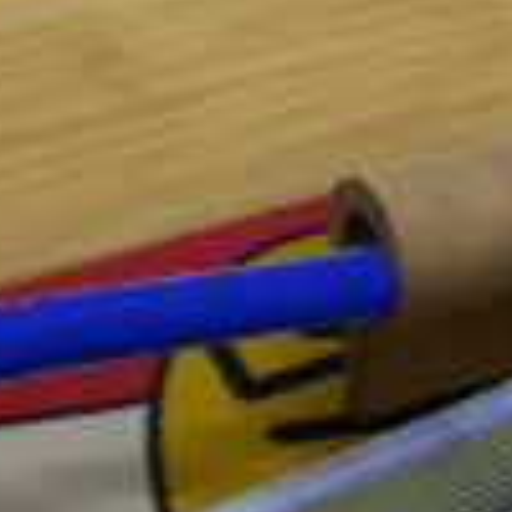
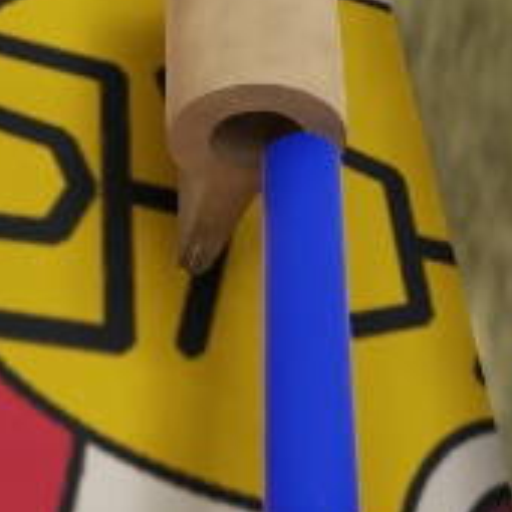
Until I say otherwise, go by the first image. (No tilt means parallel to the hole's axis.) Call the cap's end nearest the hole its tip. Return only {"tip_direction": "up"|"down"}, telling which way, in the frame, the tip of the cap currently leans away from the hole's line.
{"tip_direction": "down"}
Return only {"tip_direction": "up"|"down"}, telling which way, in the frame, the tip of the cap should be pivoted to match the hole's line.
{"tip_direction": "up"}
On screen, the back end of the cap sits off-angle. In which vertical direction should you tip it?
Down
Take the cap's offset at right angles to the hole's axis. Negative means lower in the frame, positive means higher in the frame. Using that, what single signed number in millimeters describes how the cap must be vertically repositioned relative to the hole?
+3.0 mm
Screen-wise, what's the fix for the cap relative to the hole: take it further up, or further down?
Take it further up on the screen.
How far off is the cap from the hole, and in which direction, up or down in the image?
3.0 mm down
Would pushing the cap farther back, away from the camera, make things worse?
No
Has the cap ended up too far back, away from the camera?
No
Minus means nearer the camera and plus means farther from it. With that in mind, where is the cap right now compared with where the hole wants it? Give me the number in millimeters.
-2.5 mm
